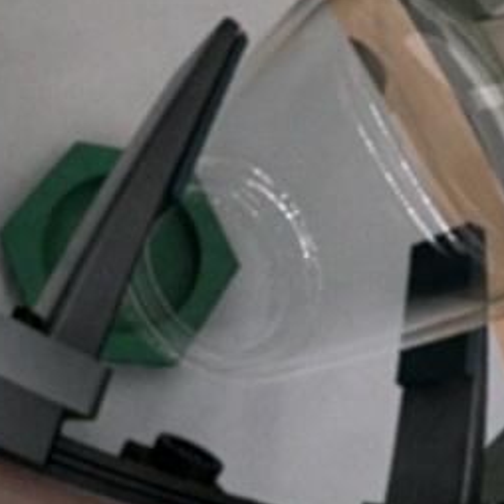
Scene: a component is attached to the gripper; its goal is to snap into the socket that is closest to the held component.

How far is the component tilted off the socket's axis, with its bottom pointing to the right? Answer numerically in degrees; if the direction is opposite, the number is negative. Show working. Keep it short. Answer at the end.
Bottom at (199, 276)
50 mm back along its center line: (301, 216)
If it were straight, that would be at (265, 235)
The difference has a component of 39.7 px to the right
At about 3.76 px/mm, that's 39.7 / 3.76 = 10.6 mm
Its rear end leans asin(10.6 / 50) = 12° that way, so its bottom points to the left
Answer: -12
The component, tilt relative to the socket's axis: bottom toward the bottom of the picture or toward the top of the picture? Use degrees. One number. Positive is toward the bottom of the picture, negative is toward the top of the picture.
8
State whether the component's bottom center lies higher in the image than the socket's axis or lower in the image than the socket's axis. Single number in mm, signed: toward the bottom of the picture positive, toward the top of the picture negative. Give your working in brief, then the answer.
Bottom at (199, 276), socket at (123, 250)
Gap along the axis ≈ 40.6 mm
Pushed straight in, it lands at (168, 296)
Its miss has a component of 42.0 px toward the bottom of the picture
Scale that way ≈ 2.51 px/mm
Offset = 42.0 / 2.51 = 16.7 mm
Answer: 16.7
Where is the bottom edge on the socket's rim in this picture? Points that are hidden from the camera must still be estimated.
(118, 333)
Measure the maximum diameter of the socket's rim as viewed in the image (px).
164
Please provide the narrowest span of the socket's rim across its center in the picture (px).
156
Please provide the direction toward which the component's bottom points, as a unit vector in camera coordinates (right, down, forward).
[-0.59, 0.35, 0.73]
